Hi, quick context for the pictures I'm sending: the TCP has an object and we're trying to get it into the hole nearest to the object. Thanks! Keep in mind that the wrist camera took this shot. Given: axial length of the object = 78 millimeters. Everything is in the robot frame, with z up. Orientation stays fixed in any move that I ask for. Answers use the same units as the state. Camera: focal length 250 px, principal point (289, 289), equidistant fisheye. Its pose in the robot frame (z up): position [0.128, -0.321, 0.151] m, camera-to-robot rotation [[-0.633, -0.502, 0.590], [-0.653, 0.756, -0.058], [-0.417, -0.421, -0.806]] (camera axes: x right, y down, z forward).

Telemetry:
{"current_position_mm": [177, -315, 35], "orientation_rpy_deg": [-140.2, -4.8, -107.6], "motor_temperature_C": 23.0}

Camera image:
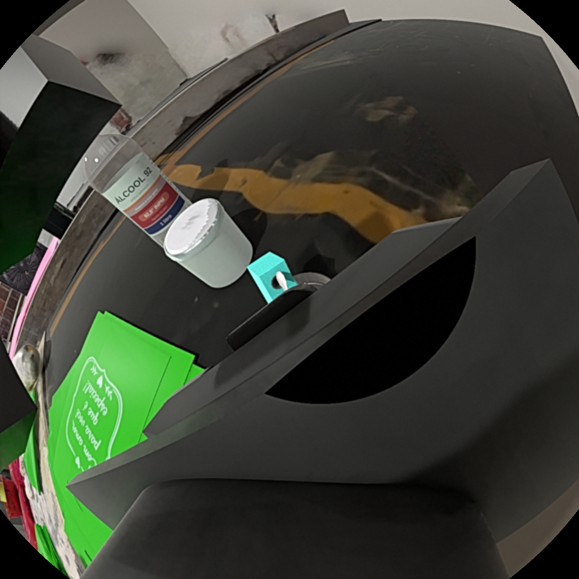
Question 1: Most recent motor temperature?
23.0 C

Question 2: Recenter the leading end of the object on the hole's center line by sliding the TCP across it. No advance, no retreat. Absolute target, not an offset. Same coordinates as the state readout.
[175, -311, 30]
